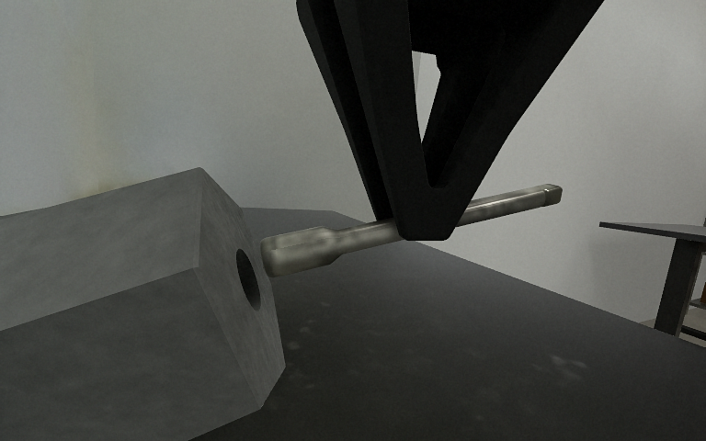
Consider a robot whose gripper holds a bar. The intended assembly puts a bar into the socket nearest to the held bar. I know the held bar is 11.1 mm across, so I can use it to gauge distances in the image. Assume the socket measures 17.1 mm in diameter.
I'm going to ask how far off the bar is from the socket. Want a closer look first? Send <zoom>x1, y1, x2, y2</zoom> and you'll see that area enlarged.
<zoom>160, 190, 400, 430</zoom>
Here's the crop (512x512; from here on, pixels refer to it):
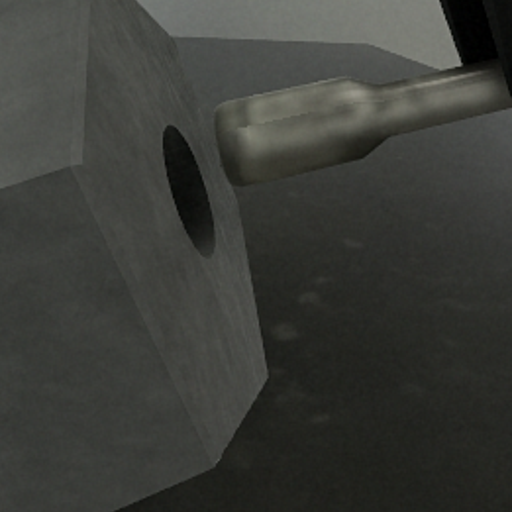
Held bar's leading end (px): (221, 147)
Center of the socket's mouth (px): (190, 190)
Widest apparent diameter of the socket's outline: 140 px
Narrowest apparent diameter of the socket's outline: 34 px
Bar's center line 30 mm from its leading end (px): (446, 96)
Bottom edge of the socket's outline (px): (211, 257)
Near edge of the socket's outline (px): (173, 198)
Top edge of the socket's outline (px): (169, 124)
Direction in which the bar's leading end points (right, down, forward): [-0.96, 0.20, -0.20]
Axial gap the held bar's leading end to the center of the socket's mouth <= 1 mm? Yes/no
No
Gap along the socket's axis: 5.0 mm
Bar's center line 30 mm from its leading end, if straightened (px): (441, 73)
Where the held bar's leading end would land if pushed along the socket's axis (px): (182, 160)
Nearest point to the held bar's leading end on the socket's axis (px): (230, 176)
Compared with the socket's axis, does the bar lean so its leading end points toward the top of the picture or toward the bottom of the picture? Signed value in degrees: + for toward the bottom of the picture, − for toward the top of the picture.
-6.0
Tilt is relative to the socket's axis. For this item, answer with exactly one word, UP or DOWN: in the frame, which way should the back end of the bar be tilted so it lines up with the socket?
UP
